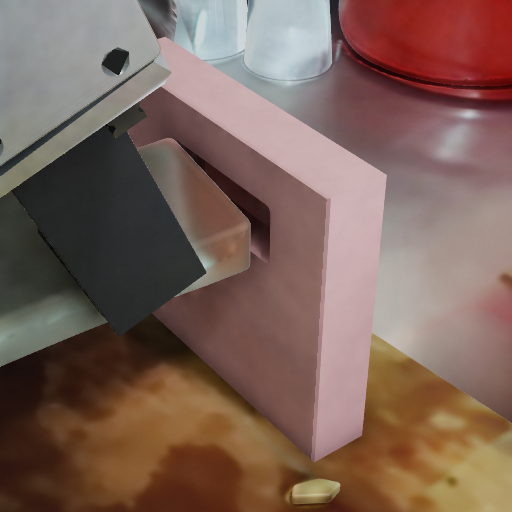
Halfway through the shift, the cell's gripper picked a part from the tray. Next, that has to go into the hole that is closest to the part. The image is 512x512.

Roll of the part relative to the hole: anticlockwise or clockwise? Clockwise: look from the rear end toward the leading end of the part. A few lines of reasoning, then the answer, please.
Across its leading end, its midline runs from [212, 176] to [212, 222]
Matched to the hole, that would run from [211, 174] to [214, 224]
So it's rolled about 7° clockwise
Answer: clockwise

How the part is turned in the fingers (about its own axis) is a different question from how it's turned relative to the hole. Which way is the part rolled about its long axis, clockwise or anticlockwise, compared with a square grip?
clockwise

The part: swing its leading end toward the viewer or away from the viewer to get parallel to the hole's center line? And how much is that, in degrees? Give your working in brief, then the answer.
If it were straight, the part would be seen about 61° from end-on
It's seen about 68° from end-on
Its rear end leans 68 - 61 = 7° away from the viewer, so its leading end points toward the viewer
Answer: 7° away
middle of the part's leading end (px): [212, 200]
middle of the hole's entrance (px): [219, 199]
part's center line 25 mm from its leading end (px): [136, 228]
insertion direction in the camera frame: [0.80, -0.34, 0.50]
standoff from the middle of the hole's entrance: 2.2 mm
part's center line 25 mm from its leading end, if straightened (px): [140, 228]
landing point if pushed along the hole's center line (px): [218, 197]
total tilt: 7°
